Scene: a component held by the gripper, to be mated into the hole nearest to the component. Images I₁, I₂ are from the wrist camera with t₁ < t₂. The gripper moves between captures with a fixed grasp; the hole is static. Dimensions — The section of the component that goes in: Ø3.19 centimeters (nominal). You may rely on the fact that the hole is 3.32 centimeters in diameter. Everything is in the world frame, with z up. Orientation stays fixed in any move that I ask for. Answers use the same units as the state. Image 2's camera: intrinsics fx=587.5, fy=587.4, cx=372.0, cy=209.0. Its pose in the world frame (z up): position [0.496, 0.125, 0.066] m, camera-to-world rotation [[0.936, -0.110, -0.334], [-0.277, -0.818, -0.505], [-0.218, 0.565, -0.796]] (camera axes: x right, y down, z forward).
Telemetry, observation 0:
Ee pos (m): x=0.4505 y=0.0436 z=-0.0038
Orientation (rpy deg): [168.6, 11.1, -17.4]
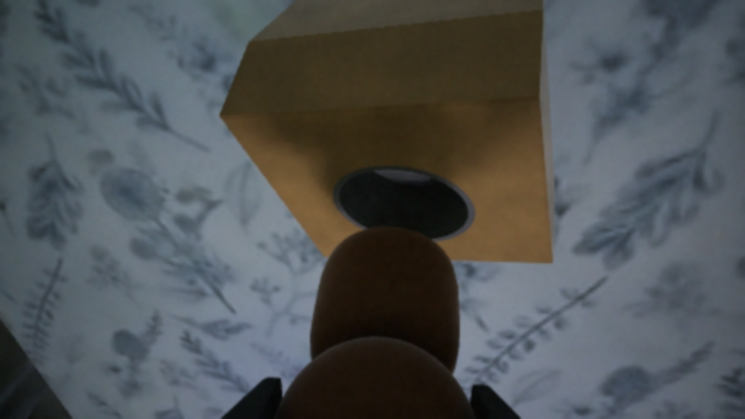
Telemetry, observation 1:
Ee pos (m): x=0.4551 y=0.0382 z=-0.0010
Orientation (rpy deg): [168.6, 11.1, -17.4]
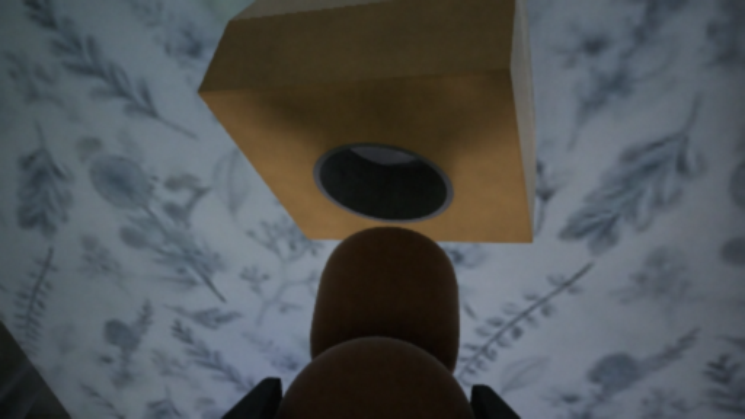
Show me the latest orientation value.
[168.6, 11.1, -17.4]
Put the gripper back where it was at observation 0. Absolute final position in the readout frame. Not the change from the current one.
x=0.4505 y=0.0436 z=-0.0038
